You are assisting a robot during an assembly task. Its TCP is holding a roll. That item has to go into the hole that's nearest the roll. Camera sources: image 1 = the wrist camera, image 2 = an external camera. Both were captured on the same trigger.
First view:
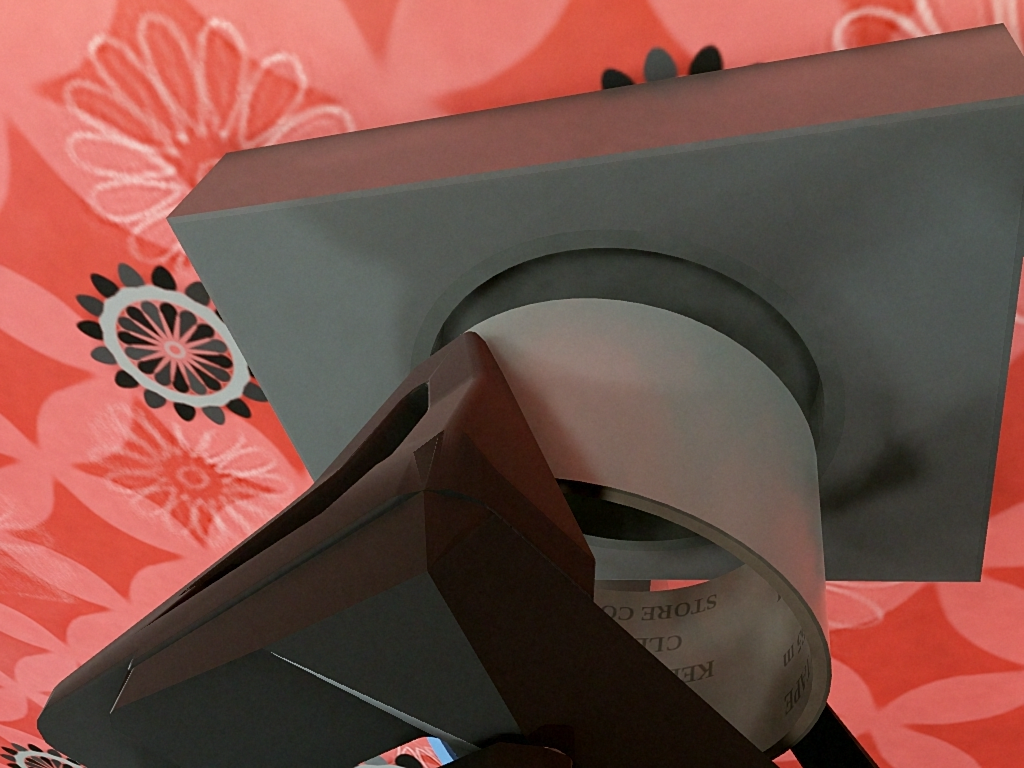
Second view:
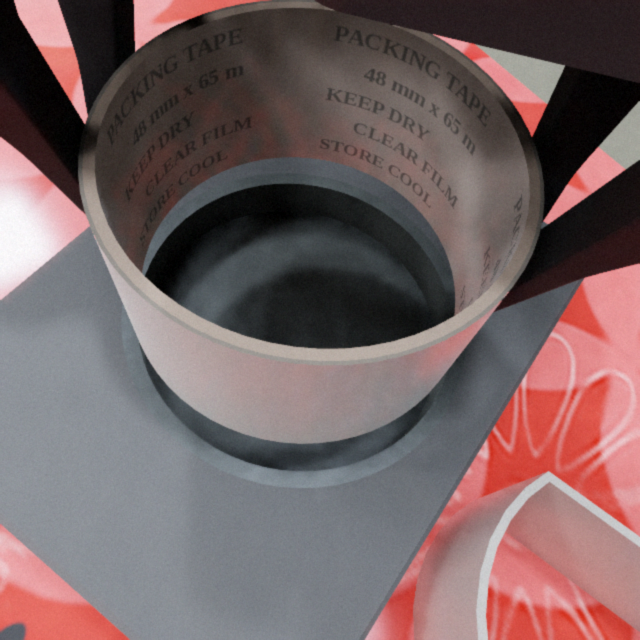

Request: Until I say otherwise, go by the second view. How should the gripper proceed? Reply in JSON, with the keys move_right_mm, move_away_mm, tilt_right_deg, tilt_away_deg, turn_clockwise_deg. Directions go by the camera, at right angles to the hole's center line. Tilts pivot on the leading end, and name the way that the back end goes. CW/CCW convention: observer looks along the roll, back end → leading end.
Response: {"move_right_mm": 1.7, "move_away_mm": -0.1, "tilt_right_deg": 3, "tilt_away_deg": -1, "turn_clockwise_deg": 0}
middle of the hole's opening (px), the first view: (617, 415)
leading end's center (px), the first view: (603, 469)
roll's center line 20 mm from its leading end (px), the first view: (589, 542)
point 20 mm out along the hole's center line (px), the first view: (606, 482)
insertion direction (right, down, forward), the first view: [0.19, -0.66, 0.73]
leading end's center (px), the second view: (301, 278)
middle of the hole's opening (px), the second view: (300, 311)
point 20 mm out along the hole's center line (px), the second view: (309, 276)
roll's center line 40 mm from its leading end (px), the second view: (316, 169)
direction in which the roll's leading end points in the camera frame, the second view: [-0.10, 0.44, 0.89]
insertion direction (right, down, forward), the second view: [-0.14, 0.42, 0.90]
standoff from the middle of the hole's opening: 17.8 mm
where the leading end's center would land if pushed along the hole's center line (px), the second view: (294, 309)
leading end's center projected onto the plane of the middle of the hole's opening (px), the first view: (612, 410)
